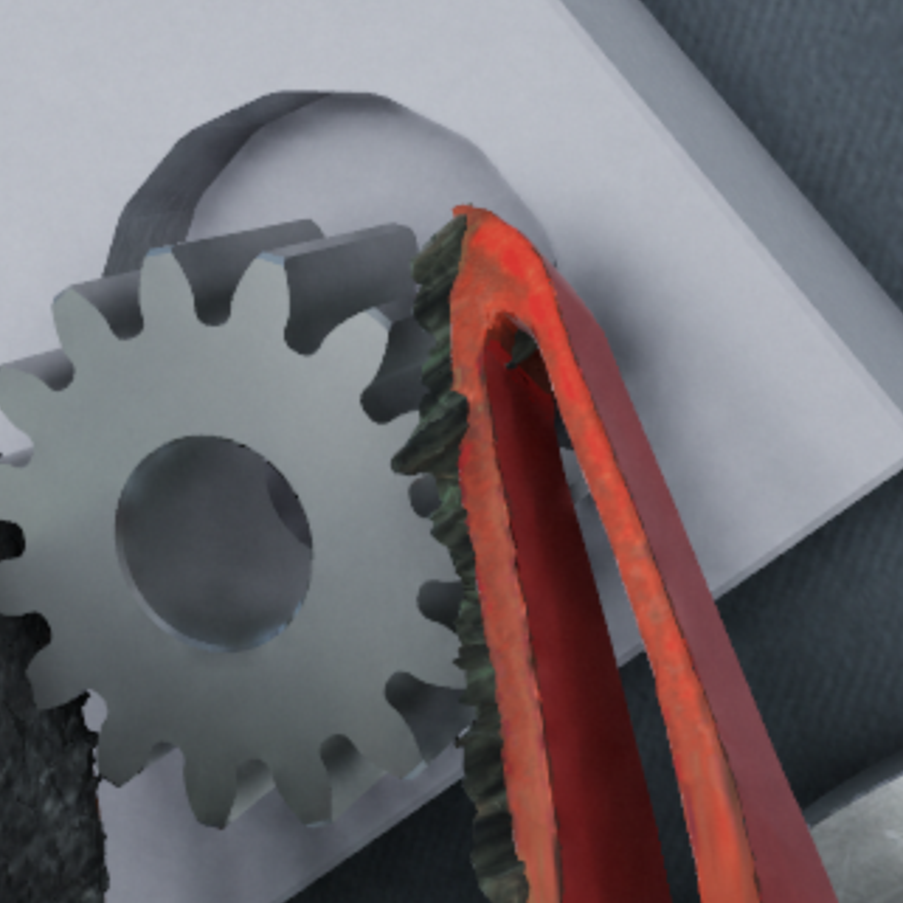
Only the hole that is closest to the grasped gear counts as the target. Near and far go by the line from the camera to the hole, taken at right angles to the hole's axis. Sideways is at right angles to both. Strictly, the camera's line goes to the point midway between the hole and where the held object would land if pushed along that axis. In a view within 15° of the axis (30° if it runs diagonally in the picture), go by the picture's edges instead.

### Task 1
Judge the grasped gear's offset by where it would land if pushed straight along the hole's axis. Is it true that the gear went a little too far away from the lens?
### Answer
No

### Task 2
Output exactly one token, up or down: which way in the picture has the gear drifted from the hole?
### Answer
down

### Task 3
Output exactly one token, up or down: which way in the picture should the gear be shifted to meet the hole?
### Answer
up
